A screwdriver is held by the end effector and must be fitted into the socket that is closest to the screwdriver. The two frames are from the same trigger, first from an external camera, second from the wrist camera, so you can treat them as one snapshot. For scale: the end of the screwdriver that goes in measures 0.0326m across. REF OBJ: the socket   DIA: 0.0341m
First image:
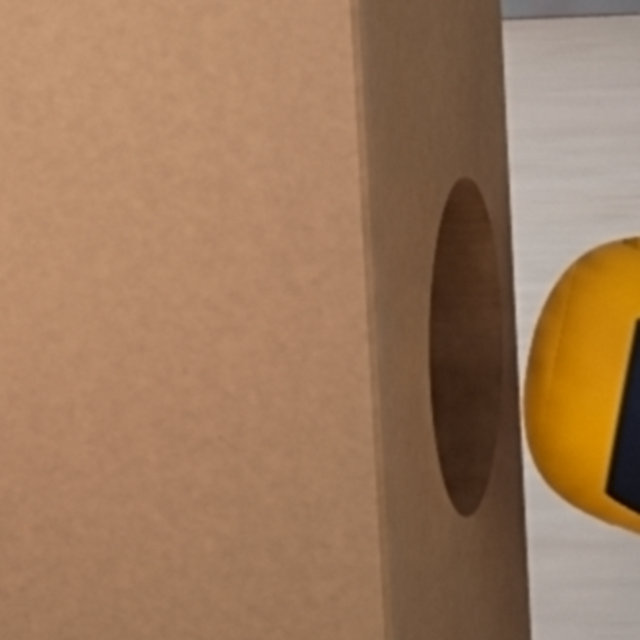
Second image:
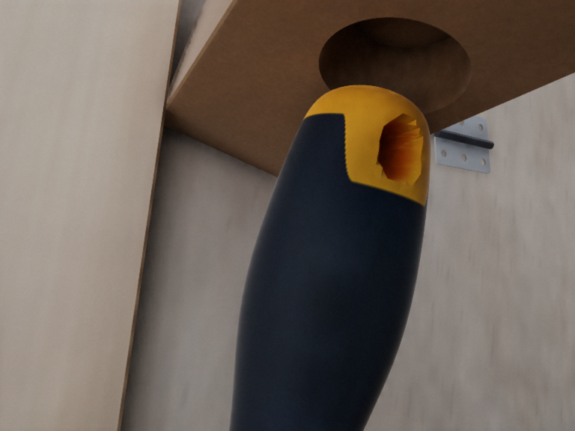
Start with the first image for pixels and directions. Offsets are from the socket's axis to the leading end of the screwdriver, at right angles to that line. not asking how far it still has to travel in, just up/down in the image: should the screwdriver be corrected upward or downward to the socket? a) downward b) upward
b

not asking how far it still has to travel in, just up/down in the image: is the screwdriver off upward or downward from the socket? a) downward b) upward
a

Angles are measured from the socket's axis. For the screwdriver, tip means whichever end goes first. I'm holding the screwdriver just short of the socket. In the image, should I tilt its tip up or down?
Down

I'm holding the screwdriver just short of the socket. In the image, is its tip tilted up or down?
Up

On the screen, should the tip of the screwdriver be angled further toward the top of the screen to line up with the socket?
No

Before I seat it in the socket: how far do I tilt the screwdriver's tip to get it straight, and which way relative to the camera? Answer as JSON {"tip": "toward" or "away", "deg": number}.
{"tip": "away", "deg": 8.8}

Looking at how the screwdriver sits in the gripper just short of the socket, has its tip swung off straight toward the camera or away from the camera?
Its tip has swung 8.8° toward the camera.

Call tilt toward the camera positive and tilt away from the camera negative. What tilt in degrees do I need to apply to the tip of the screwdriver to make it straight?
-8.8°

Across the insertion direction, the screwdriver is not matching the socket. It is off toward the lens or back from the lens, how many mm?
Toward the lens, 2.3 mm.

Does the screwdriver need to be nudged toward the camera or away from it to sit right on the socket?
Away from it

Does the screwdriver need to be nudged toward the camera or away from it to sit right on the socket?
Away from it
